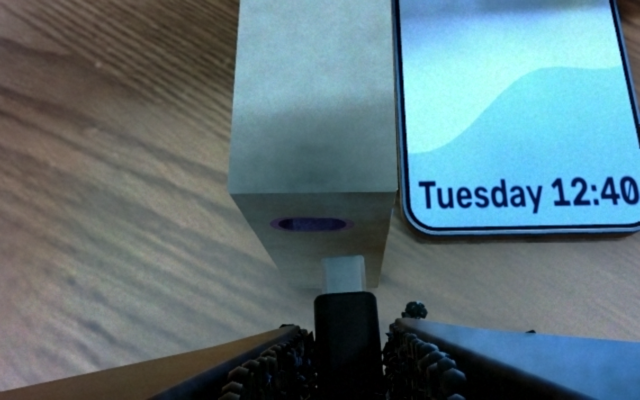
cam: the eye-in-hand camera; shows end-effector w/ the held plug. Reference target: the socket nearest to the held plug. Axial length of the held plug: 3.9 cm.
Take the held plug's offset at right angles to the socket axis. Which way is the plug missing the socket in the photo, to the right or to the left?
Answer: It's missing it to the right.
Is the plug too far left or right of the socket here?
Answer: right
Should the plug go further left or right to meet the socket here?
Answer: left
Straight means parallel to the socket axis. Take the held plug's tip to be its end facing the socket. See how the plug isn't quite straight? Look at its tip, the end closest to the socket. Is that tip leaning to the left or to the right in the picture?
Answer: Left
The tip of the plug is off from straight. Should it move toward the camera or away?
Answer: toward
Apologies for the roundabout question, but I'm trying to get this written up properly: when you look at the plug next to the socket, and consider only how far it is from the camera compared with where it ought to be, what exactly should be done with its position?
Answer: Move it closer to the camera
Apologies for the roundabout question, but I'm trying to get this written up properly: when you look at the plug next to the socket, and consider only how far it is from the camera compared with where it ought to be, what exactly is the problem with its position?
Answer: It's too far from the camera
